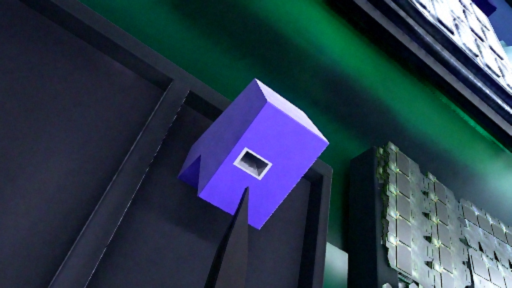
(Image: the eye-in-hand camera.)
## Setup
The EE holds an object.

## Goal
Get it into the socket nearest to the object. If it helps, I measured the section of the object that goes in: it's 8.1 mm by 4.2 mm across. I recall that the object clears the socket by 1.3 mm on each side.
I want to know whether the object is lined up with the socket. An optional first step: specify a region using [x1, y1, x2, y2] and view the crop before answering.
[170, 130, 300, 260]
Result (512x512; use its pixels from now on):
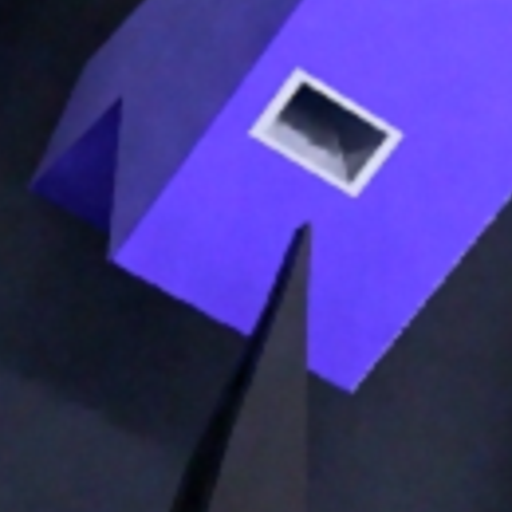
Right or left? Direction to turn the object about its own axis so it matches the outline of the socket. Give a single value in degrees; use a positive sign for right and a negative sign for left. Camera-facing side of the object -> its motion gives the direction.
-13
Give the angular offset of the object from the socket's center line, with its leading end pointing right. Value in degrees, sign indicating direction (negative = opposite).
13
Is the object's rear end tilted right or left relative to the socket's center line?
left
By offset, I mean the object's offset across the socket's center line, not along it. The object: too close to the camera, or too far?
Too far
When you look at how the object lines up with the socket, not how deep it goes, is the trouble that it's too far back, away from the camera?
Yes
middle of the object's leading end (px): (303, 227)
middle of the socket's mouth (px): (326, 134)
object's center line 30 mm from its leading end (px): (250, 450)
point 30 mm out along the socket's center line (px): (364, 288)
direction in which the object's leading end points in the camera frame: [0.10, -0.42, 0.90]
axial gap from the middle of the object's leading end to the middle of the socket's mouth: 15 mm
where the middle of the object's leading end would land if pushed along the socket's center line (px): (291, 157)
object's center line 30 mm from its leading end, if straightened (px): (339, 429)
